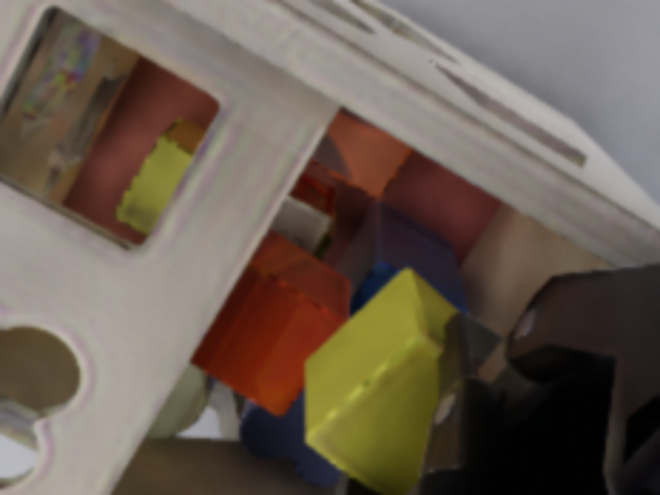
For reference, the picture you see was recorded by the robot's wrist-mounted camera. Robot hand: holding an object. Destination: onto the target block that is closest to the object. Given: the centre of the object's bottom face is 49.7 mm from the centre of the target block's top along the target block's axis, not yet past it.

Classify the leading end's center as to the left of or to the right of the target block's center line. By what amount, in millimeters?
right, 1.9 mm
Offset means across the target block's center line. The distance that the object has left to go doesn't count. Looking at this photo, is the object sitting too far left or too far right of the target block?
It's sitting too far right.
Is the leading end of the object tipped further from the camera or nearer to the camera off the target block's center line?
nearer
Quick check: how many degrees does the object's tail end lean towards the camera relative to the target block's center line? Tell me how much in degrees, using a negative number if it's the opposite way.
-3.9
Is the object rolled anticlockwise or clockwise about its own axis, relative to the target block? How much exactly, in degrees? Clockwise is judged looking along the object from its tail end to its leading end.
clockwise, 13.0°
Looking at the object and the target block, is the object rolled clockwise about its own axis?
yes
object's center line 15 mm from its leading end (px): [413, 396]
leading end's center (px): [405, 358]
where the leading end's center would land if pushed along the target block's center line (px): [400, 273]
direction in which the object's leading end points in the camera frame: [-0.11, -0.34, 0.93]
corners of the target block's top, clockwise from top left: [377, 259], [473, 316], [413, 402], [318, 349]
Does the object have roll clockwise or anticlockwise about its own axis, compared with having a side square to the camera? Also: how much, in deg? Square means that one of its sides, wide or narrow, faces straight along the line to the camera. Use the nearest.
anticlockwise, 33.5°
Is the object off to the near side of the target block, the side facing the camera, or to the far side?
near
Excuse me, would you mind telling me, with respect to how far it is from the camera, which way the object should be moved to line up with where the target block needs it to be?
Farther from the camera
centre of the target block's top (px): [395, 332]
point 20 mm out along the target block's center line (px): [397, 366]
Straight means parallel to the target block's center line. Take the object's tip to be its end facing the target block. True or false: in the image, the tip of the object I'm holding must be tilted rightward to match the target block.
True
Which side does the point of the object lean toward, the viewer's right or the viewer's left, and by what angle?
The viewer's left, 4.3°
